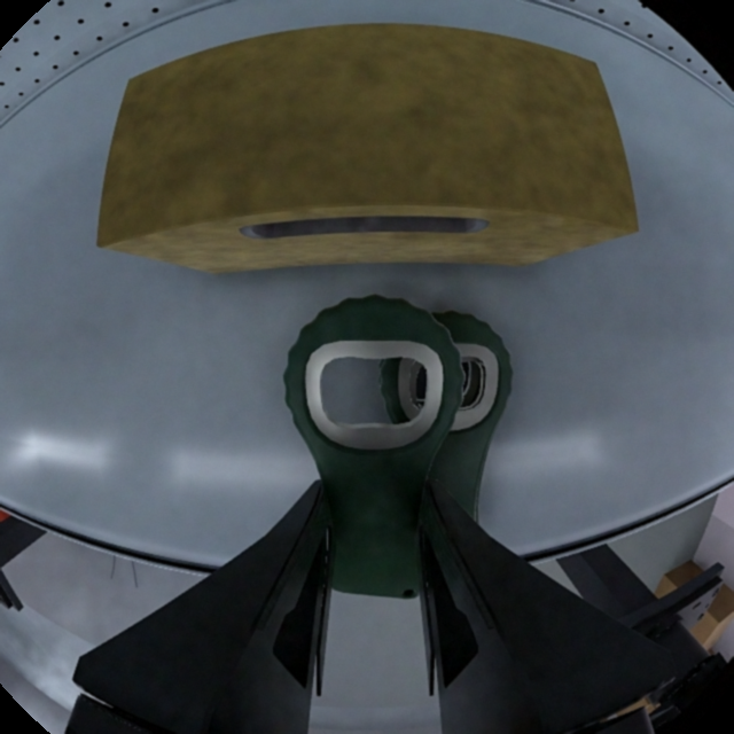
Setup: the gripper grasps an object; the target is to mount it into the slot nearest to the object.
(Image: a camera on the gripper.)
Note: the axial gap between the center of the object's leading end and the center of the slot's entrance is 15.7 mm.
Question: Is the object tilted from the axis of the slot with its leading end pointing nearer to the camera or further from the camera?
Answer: nearer
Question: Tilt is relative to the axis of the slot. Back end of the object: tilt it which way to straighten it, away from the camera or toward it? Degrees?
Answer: Toward the camera, 8.1°
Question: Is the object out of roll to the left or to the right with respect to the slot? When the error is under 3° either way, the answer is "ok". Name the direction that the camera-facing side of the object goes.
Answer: ok
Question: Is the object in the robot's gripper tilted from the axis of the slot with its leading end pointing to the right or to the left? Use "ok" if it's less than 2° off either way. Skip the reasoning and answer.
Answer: ok
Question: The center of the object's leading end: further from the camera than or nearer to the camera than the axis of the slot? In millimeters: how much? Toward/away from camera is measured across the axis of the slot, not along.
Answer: further, 3.4 mm
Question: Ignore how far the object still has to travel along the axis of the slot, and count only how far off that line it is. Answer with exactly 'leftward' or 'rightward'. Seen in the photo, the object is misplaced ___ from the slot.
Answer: rightward
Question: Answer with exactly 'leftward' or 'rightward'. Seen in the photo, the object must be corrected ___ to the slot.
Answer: leftward
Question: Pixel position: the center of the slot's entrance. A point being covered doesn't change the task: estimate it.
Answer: (363, 225)
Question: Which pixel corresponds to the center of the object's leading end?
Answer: (373, 293)
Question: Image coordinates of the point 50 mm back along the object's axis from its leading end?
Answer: (377, 477)
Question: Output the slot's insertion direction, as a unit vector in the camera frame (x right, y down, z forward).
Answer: [-0.02, -0.99, -0.15]
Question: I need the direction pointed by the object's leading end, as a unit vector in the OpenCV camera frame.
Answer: [-0.03, -0.96, -0.28]
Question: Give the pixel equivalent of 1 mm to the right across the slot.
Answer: 4.4
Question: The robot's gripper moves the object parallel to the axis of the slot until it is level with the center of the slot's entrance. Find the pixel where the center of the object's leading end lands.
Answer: (371, 228)
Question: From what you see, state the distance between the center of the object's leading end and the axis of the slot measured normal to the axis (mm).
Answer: 3.8 mm
